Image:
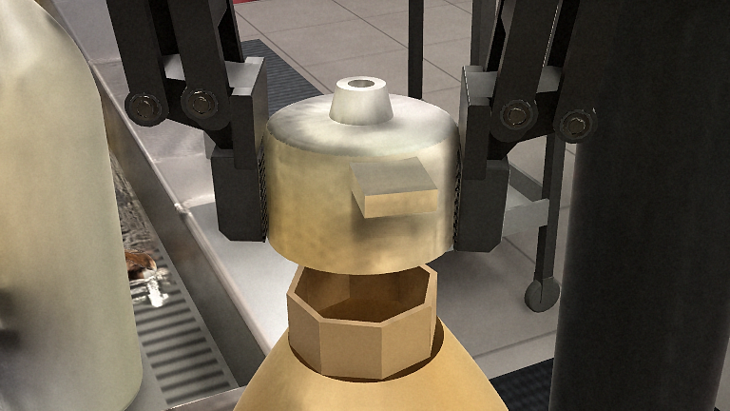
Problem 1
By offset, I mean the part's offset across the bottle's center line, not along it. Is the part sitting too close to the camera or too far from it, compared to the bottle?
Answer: Too close
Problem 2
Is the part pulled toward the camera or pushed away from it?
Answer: pulled
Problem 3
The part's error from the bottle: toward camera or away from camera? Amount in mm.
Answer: Toward camera, 2 mm.
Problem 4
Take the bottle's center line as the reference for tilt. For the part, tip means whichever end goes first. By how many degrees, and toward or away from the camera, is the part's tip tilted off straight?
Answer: 5 degrees, toward the camera.
